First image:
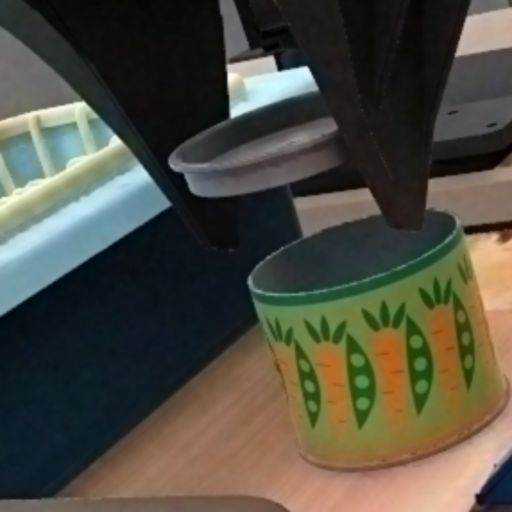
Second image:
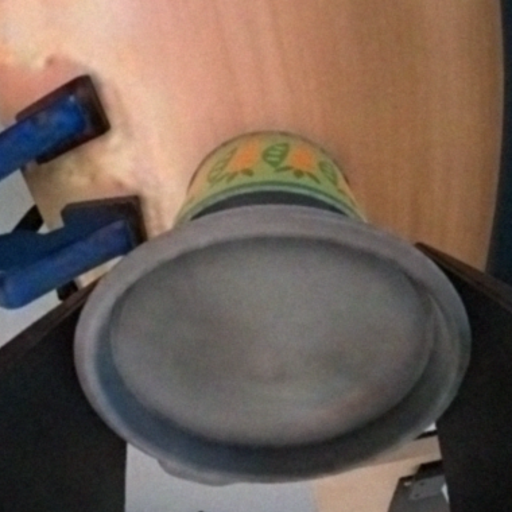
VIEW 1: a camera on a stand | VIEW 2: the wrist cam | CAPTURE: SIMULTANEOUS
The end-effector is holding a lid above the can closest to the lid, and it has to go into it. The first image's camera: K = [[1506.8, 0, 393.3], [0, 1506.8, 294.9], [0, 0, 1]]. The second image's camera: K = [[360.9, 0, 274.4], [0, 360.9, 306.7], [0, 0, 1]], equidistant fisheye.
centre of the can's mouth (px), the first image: (353, 249)
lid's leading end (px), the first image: (294, 155)
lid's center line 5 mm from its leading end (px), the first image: (288, 138)
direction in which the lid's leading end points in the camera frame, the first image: [0.29, 0.90, 0.32]
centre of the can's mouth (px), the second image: (271, 297)
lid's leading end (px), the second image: (272, 361)
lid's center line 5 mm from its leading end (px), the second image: (273, 382)
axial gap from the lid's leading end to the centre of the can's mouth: 33.0 mm
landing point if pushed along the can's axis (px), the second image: (270, 260)
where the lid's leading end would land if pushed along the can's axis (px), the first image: (328, 266)
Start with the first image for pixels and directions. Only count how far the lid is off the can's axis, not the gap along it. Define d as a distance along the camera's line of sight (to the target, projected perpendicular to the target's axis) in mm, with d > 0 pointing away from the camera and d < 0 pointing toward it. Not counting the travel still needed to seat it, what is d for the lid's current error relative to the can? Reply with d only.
-8.7
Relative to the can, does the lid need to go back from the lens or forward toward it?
Back from the lens, 8.7 mm.
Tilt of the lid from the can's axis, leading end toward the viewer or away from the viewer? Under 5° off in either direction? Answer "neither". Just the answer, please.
neither
